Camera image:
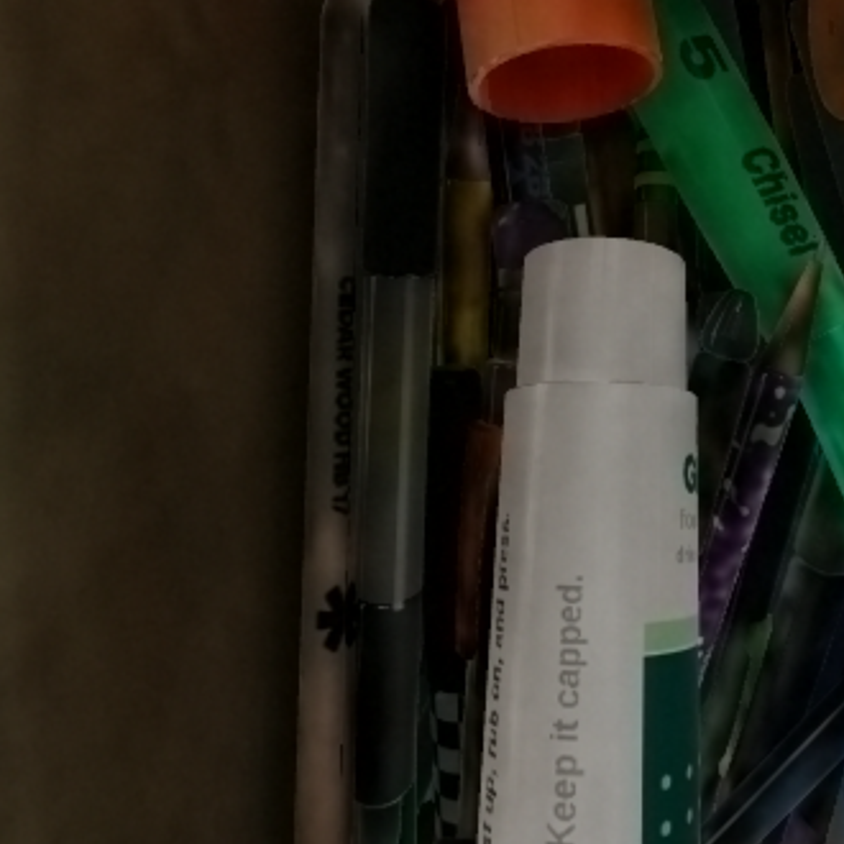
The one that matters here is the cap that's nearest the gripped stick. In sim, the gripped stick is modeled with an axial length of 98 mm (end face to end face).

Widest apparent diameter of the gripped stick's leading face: 161 px
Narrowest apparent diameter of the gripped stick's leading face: 52 px
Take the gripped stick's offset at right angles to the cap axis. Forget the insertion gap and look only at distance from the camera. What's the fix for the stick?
Move it toward the camera.
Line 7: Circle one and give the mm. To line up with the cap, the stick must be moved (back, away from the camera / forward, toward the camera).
Forward, toward the camera, 10.1 mm
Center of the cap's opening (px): (567, 86)
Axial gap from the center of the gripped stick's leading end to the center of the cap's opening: 23.5 mm
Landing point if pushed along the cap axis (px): (581, 112)
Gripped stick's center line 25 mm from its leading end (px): (600, 439)
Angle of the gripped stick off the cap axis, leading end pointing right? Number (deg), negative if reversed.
10
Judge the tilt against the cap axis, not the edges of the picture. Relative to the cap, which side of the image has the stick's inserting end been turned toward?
Right
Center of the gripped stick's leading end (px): (605, 266)
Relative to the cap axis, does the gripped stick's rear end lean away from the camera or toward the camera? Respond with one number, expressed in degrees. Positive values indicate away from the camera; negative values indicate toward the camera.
-9
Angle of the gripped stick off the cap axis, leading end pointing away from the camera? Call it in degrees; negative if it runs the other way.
9
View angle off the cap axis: 67°
